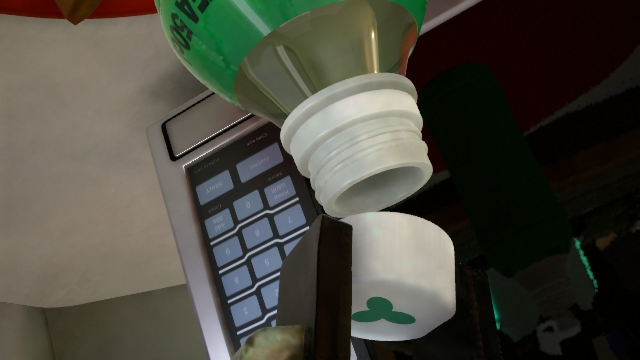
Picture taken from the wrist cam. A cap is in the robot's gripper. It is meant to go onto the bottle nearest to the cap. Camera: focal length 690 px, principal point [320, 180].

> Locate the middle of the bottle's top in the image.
[379, 191]
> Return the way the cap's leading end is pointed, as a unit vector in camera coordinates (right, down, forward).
[0.08, -0.80, 0.59]
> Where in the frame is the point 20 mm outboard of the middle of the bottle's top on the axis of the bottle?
[413, 276]
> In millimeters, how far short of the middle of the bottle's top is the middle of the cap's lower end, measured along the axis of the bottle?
9.7 mm
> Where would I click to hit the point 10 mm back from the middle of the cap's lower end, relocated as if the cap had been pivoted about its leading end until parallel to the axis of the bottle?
[401, 288]
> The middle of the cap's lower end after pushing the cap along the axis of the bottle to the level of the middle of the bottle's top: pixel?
[369, 209]
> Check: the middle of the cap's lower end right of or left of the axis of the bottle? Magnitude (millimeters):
3.4 mm left
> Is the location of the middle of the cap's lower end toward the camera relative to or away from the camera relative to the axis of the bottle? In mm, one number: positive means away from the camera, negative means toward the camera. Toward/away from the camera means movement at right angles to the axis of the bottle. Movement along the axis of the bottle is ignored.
+8.7
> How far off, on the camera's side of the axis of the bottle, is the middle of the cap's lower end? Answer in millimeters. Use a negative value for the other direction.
-8.7
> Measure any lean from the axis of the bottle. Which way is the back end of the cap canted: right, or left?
It's canted left.
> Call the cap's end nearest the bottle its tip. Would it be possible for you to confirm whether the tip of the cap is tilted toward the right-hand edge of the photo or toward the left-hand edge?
It is tilted toward the right-hand edge.
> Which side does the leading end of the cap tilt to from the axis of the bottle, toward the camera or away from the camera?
away
